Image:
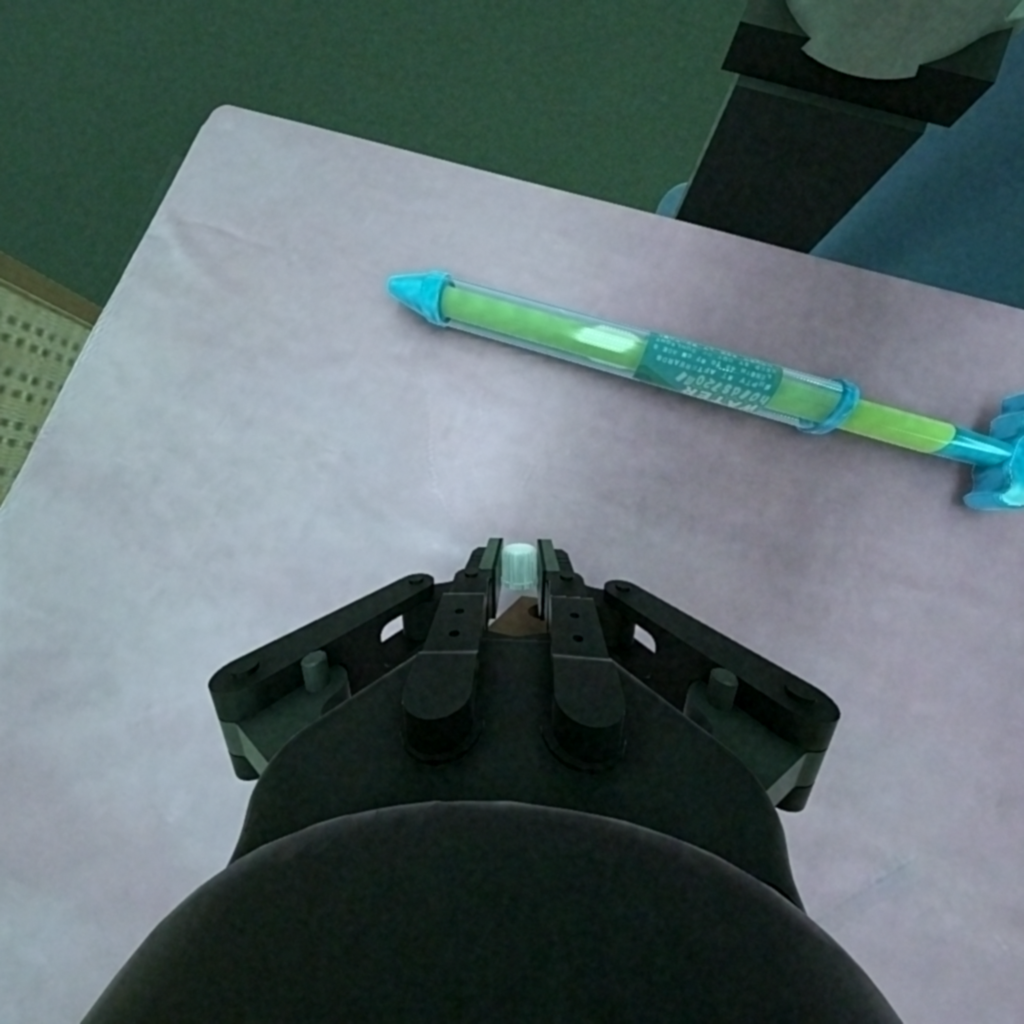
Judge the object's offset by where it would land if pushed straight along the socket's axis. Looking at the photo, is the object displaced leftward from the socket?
Yes
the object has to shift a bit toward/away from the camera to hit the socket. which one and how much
away, 3 mm
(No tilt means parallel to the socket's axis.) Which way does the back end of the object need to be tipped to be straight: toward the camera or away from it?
The back end needs to be tipped away from the camera.
